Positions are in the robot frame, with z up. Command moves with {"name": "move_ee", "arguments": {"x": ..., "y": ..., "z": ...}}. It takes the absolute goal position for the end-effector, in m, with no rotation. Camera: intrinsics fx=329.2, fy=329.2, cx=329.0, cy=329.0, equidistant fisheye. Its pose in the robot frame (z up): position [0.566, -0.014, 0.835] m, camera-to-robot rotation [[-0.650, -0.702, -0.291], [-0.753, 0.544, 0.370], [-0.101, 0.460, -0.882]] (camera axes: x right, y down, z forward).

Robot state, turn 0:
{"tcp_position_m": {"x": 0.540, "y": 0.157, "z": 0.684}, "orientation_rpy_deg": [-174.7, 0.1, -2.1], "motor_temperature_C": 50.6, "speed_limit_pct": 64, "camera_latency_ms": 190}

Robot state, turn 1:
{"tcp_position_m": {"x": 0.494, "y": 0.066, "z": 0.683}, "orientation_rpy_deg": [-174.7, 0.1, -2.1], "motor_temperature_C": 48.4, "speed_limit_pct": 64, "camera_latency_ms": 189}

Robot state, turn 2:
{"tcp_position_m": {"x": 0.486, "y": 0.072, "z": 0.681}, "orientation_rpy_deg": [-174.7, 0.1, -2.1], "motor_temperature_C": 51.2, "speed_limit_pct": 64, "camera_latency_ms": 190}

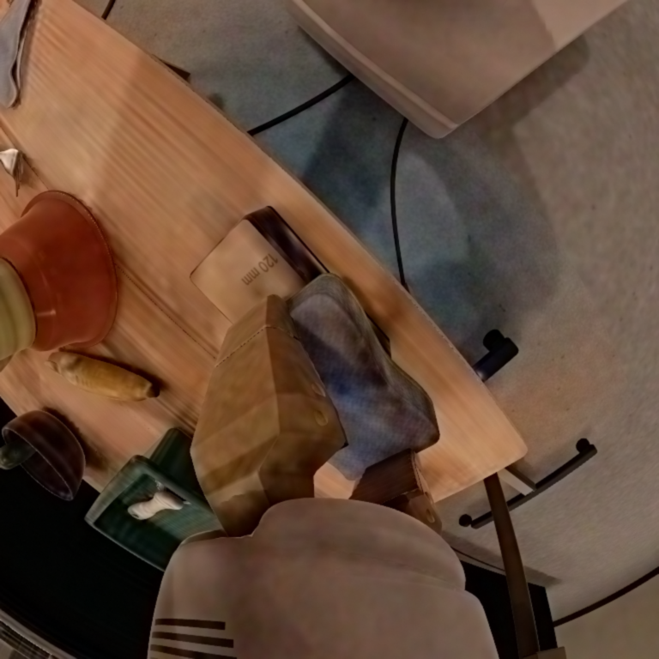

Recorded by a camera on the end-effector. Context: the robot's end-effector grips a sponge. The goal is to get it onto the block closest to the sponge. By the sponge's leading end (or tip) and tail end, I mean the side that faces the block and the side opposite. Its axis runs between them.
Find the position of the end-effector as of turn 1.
{"x": 0.494, "y": 0.066, "z": 0.683}
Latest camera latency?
190 ms
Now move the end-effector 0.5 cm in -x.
{"name": "move_ee", "arguments": {"x": 0.481, "y": 0.072, "z": 0.681}}
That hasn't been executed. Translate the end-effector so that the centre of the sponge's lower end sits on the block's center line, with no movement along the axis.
{"name": "move_ee", "arguments": {"x": 0.529, "y": 0.074, "z": 0.681}}
